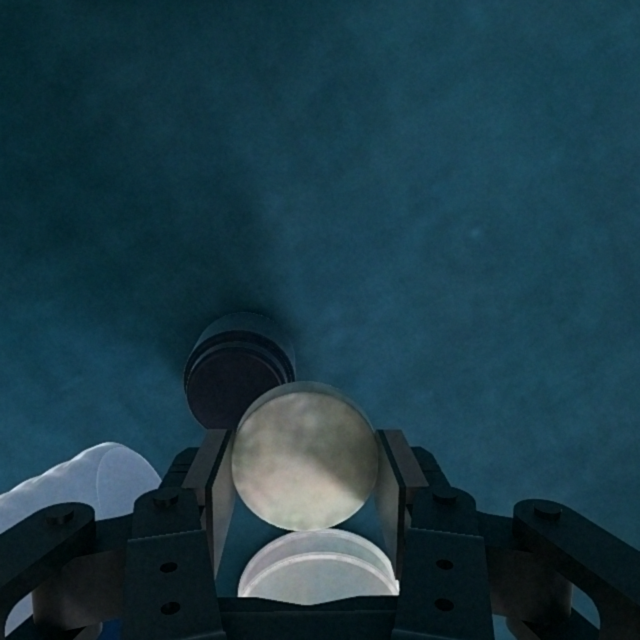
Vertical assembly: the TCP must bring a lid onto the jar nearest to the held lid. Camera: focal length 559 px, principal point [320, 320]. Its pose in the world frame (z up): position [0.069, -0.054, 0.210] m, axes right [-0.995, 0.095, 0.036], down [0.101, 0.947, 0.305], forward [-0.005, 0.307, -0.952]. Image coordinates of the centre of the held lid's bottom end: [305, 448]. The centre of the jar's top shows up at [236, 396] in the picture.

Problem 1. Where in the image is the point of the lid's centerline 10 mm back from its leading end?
[305, 463]
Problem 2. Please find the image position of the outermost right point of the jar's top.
[286, 401]
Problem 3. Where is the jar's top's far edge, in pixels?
[232, 441]
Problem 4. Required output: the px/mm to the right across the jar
3.0
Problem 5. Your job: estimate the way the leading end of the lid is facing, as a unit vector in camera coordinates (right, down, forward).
[-0.03, -0.18, 0.98]
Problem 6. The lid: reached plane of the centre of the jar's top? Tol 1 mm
No
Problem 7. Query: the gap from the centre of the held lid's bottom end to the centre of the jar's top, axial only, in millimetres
35 mm
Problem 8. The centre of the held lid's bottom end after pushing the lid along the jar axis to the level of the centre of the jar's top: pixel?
[304, 395]
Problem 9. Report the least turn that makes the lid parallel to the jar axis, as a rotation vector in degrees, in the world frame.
[-7, 0, 0]
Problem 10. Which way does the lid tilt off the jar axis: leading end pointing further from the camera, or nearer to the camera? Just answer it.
Further
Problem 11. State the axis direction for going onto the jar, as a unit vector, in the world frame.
[0.00, 0.00, -1.00]
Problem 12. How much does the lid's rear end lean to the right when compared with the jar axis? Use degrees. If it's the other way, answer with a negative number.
-1
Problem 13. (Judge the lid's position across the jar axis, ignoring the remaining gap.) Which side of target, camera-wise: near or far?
Near.
